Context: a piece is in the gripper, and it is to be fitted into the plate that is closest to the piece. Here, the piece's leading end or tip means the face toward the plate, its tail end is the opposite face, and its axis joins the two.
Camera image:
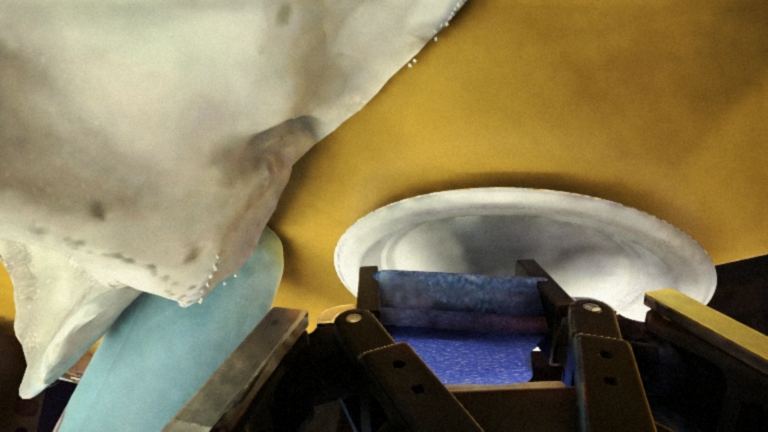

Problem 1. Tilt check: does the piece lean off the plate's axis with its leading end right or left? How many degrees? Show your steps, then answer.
Leading end at (455, 317)
20 mm back along its center line: (456, 363)
If it were straight, that would be at (451, 362)
The difference has a component of 4.6 px right
At about 2.38 px/mm, that's 4.6 / 2.38 = 1.9 mm
Its tail end leans asin(1.9 / 20) = 5° that way, so its leading end points left
Final answer: left, 5°
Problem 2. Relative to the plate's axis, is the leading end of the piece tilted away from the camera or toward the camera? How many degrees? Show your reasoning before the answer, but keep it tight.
If it were straight, the piece would be seen about 70° from end-on
It's seen about 73° from end-on
Its tail end leans 73 - 70 = 3° away from the camera, so its leading end points toward the camera
Final answer: toward, 3°
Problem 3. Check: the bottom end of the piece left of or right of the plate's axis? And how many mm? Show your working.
Leading end at (455, 317), plate at (503, 297)
Gap along the axis ≈ 20.5 mm
Pushed straight in, it lands at (459, 276)
Its miss has a component of 44.8 px left
Scale that way ≈ 2.1 px/mm
Offset = 44.8 / 2.1 = 21.3 mm
Final answer: left, 21.3 mm
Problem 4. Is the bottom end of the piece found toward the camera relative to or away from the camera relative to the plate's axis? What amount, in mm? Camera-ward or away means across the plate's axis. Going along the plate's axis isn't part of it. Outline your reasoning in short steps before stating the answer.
Leading end at (455, 317), plate at (503, 297)
Gap along the axis ≈ 20.5 mm
Pushed straight in, it lands at (459, 276)
Its miss has a component of 17.1 px toward the camera
Scale that way ≈ 0.85 px/mm
Offset = 17.1 / 0.85 = 20.1 mm
Final answer: toward, 20.1 mm
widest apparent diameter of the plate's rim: 318 px
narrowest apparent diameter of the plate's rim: 127 px
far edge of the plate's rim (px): (495, 343)
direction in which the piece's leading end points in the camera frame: [0.07, -0.86, 0.50]
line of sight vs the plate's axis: 67°
